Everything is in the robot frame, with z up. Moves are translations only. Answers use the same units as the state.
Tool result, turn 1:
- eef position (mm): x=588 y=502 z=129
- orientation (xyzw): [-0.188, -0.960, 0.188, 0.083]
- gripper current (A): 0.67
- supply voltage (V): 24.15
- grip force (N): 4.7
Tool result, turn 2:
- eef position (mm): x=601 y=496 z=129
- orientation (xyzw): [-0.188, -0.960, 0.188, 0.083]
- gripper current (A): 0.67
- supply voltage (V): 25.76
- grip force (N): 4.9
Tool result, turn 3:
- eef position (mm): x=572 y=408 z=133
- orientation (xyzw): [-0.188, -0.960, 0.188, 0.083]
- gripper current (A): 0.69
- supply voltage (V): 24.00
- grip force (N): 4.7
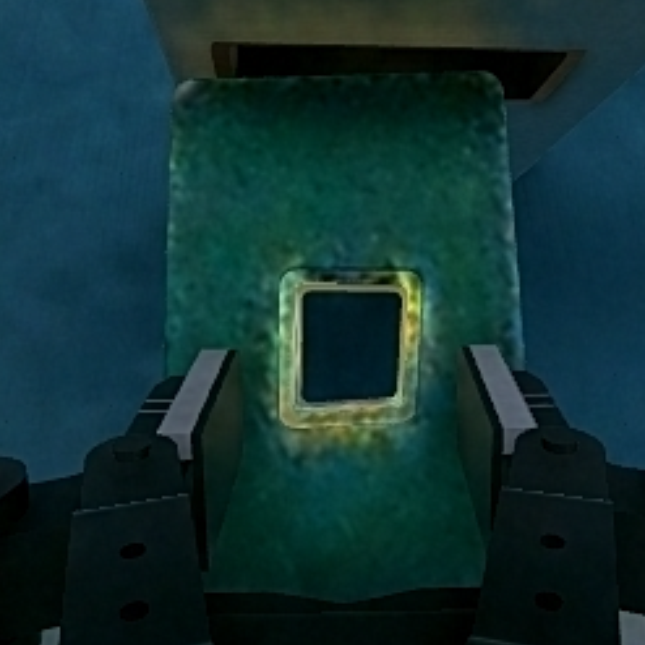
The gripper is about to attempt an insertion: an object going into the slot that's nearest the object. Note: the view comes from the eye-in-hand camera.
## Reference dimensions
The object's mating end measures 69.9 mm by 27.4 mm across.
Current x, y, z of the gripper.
x=572 y=408 z=133

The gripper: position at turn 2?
x=601 y=496 z=129
